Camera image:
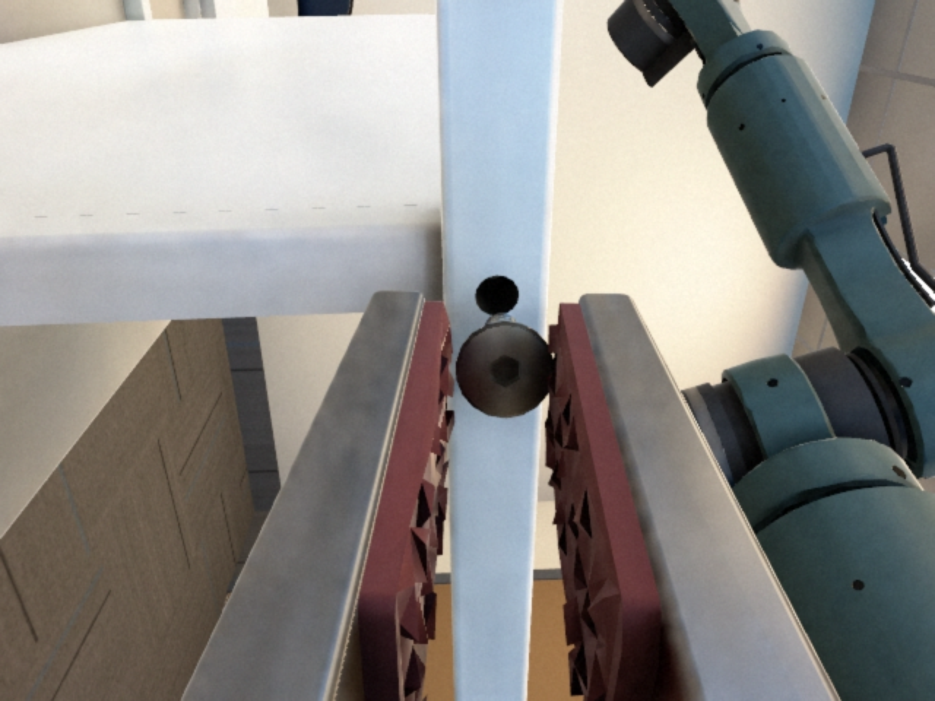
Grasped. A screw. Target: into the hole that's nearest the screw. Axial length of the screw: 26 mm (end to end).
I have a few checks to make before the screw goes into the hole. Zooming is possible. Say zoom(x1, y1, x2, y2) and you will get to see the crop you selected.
zoom(340, 130, 690, 480)
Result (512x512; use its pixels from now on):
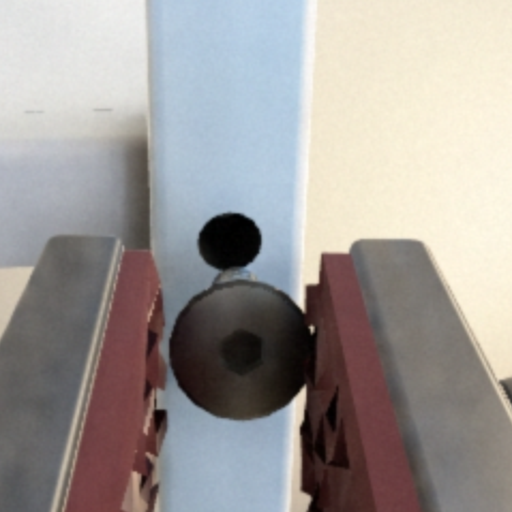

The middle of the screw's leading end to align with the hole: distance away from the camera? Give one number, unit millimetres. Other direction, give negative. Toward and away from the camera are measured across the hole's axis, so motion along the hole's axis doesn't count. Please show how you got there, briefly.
Leading end at (235, 290), hole at (229, 242)
Gap along the axis ≈ 5.4 mm
Pushed straight in, it lands at (230, 265)
Its miss has a component of 23.2 px farther from the camera
Scale that way ≈ 8.98 px/mm
Offset = 23.2 / 8.98 = 2.6 mm
Answer: -2.6

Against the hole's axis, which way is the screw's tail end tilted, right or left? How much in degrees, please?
1° left

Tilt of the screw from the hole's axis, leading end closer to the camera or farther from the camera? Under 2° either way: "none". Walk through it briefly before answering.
If it were straight, the screw would be seen about 28° from end-on
It's seen about 10° from end-on
Its tail end leans 28 - 10 = 18° closer to the camera, so its leading end points farther from the camera
Answer: Farther

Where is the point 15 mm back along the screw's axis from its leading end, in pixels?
(238, 321)

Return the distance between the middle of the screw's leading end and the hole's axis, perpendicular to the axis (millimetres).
2.6
